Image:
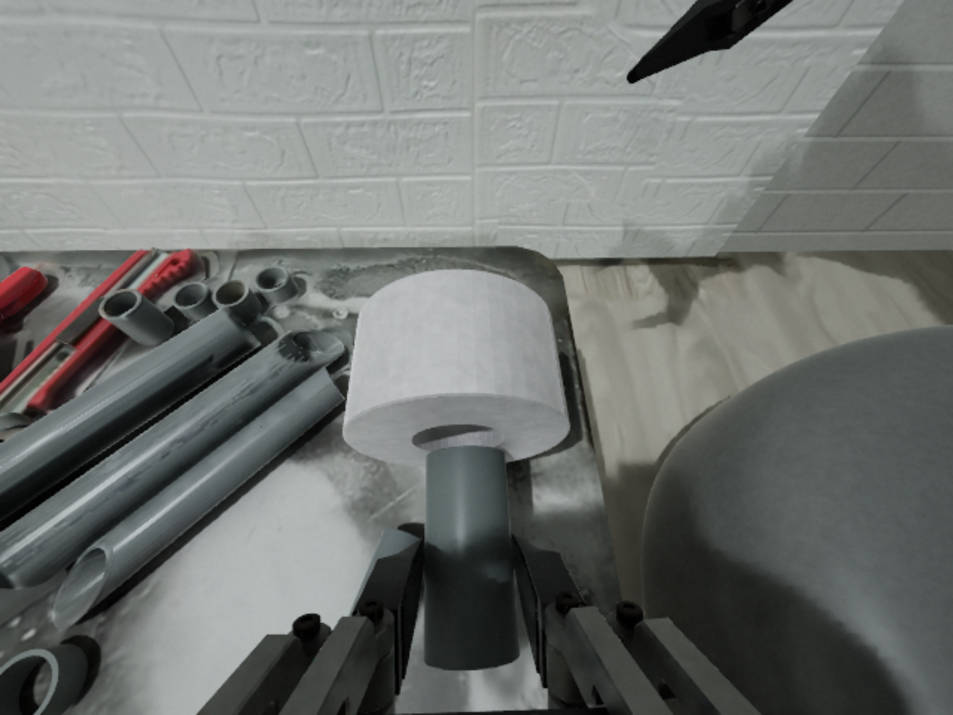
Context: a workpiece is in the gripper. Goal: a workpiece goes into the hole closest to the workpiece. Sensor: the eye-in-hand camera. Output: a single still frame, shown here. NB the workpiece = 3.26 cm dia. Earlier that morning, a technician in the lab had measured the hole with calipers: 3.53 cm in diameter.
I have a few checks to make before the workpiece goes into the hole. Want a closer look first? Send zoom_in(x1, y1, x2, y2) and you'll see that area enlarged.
zoom_in(200, 305, 610, 715)
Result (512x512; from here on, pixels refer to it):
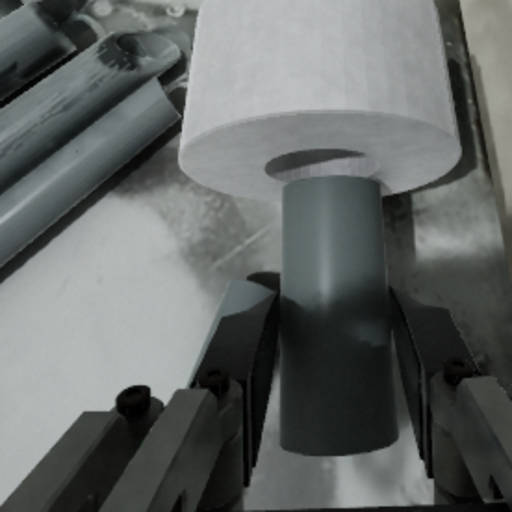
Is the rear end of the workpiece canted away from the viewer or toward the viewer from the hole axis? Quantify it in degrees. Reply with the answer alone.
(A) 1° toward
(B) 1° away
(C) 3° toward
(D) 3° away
D
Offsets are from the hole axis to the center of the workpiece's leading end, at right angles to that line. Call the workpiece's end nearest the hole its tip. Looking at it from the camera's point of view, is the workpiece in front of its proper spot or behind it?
behind
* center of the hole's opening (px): (322, 168)
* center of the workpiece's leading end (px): (331, 187)
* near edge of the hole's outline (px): (321, 148)
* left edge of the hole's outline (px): (264, 170)
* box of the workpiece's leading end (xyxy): [282, 175, 379, 197]
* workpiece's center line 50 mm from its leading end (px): (336, 362)
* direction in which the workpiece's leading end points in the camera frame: [-0.04, -0.90, 0.44]
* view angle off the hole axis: 72°
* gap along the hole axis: 1.3 mm
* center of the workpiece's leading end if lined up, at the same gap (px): (322, 173)
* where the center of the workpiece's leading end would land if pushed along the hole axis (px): (331, 183)
